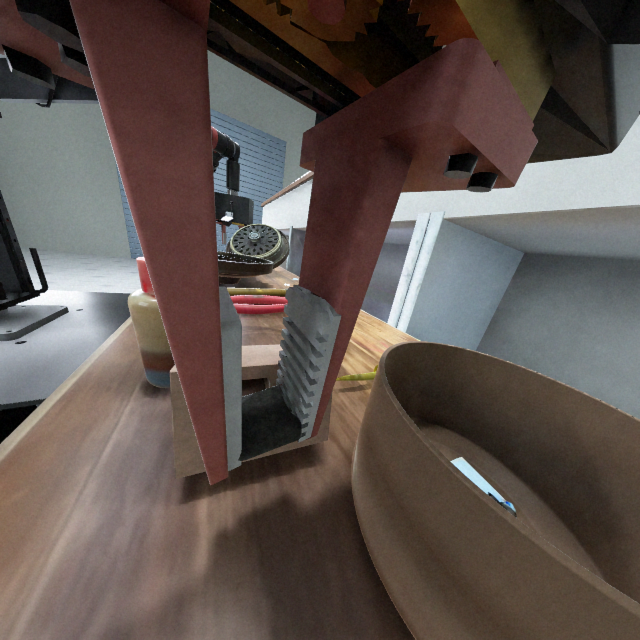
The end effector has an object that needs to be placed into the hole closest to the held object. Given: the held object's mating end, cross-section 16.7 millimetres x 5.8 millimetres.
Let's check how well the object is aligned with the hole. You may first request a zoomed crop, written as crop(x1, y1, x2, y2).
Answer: crop(180, 340, 290, 450)
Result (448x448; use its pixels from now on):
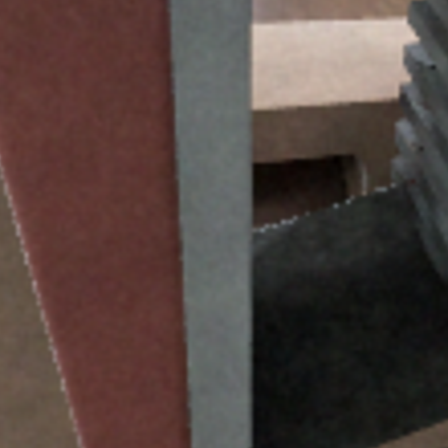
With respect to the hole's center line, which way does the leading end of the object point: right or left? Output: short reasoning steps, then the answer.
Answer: Leading end at [311, 225]
20 mm back along its center line: [368, 415]
If it were straight, that would be at [334, 400]
The difference has a component of 33.7 px right
At about 17.38 px/mm, that's 33.7 / 17.38 = 1.9 mm
Its back end leans asin(1.9 / 20) = 5° that way, so its leading end points left
=> left
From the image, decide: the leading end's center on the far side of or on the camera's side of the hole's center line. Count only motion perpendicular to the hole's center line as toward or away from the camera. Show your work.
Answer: Leading end at [311, 225], hole at [275, 192]
Gap along the axis ≈ 10.8 mm
Pushed straight in, it lands at [303, 165]
Its miss has a component of 20.9 px towards the camera
Scale that way ≈ 9.47 px/mm
Offset = 20.9 / 9.47 = 2.2 mm
=> camera's side
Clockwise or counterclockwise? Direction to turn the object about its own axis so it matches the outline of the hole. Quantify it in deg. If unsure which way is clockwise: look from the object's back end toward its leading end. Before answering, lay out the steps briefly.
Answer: Across its leading end, its midline runs from [209, 250] to [402, 202]
Matched to the hole, that would run from [209, 244] to [402, 207]
So it's rolled about 4° counterclockwise
=> clockwise, 4°
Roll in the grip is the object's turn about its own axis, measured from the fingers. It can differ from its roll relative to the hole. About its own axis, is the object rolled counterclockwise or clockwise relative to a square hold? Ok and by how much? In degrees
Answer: counterclockwise, 1°
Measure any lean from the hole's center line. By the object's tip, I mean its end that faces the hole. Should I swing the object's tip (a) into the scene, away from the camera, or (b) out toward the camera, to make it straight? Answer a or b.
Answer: a
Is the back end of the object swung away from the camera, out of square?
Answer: Yes
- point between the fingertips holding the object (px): [334, 342]
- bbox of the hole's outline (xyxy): [174, 151, 368, 236]
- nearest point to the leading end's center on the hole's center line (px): [279, 256]
